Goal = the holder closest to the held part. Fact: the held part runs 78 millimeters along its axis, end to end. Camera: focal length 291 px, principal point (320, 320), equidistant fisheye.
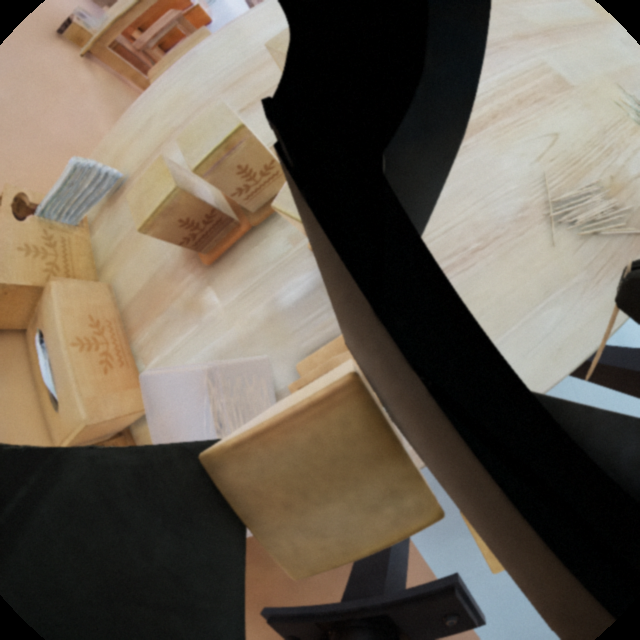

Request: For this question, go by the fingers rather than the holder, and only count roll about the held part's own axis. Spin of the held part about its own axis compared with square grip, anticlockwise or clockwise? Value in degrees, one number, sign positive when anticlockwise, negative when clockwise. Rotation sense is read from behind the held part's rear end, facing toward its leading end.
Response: -0.1
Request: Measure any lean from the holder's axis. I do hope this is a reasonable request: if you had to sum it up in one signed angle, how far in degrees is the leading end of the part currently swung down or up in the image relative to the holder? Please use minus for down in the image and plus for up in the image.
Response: -4.7°
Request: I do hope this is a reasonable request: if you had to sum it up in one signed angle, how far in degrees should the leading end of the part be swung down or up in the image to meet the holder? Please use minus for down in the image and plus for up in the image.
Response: +4.7°
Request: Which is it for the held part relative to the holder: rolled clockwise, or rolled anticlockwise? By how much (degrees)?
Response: 0.1° clockwise
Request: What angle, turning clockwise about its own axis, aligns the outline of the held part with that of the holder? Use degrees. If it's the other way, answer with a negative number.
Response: -0.1
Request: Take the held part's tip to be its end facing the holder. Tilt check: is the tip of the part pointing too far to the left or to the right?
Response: left
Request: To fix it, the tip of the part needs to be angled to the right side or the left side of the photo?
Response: It needs to be angled to the right side.
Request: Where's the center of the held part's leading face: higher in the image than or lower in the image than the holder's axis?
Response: Lower
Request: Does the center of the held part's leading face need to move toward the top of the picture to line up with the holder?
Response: Yes
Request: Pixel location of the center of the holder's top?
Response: (325, 397)
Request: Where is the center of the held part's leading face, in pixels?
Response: (337, 418)
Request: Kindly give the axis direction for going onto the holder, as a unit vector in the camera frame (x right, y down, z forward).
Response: [0.29, 0.02, 0.96]
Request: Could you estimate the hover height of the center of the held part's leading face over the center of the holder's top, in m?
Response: 0.0111
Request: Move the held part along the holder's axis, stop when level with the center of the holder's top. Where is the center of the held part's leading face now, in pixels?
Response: (342, 412)
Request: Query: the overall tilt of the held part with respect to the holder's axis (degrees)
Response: 12.0
